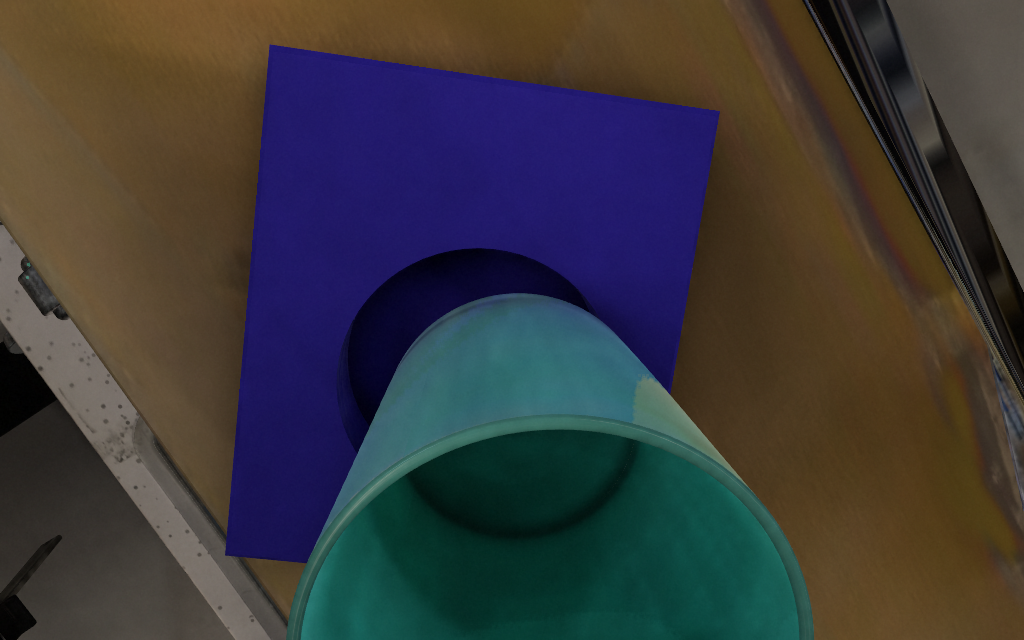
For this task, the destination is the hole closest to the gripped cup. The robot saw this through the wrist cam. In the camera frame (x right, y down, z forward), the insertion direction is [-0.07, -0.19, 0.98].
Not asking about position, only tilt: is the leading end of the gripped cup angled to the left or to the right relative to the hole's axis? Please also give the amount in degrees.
Right, 1.9°
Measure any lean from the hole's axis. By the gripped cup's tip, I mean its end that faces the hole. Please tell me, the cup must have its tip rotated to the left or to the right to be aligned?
To the left.
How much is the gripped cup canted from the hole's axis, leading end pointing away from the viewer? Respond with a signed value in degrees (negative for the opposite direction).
-1.3
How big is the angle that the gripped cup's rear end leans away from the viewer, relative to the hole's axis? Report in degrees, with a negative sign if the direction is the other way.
+1.3
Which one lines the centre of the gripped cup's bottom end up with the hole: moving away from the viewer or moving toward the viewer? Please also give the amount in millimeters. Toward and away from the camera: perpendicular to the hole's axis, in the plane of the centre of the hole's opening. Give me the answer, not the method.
Toward, 4 mm
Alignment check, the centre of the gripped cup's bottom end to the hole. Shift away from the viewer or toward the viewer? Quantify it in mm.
Toward, 4 mm
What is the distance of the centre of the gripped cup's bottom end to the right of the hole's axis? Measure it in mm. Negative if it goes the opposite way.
+5
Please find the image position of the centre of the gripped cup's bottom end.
[517, 418]
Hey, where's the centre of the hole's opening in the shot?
[477, 385]
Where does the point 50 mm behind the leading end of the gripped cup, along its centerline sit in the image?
[539, 569]
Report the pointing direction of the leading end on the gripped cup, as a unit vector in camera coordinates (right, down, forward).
[-0.04, -0.22, 0.97]
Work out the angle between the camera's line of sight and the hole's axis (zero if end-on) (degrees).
15.3°
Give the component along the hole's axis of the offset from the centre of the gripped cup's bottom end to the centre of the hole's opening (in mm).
8 mm
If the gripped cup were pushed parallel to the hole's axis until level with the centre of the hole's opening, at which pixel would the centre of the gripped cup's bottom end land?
[513, 404]
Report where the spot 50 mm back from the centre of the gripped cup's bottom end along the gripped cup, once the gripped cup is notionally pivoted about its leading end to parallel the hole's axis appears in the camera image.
[552, 556]
